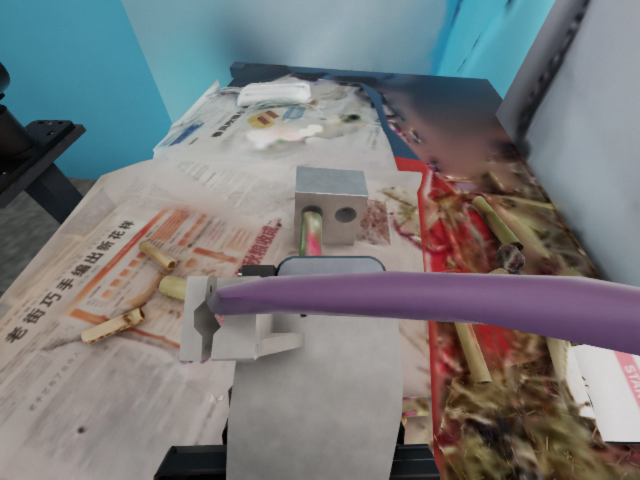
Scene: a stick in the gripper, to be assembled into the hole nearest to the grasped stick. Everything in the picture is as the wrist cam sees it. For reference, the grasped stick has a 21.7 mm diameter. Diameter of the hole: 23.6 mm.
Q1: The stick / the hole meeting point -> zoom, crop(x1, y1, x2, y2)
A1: crop(270, 170, 370, 270)
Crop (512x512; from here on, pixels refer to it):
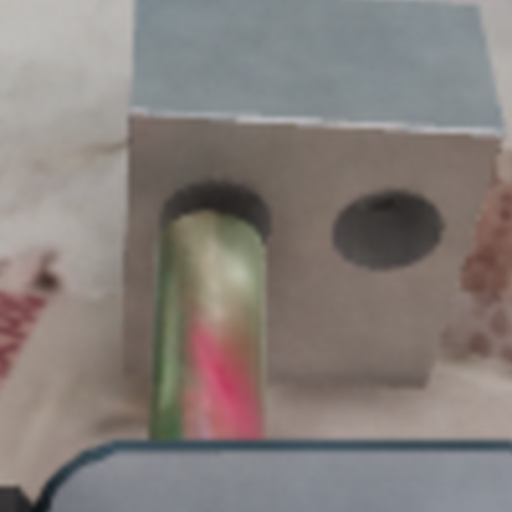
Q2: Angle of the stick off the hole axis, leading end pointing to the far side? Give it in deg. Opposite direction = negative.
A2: 0
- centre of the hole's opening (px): [215, 222]
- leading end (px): [209, 248]
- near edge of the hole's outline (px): [214, 180]
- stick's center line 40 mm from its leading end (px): [208, 402]
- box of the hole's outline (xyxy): [158, 181, 271, 262]
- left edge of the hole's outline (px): [157, 223]
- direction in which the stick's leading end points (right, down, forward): [-0.02, -0.76, 0.64]
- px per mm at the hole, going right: 4.8
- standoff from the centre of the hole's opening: 9 mm
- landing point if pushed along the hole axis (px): [209, 217]
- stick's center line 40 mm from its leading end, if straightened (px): [210, 403]
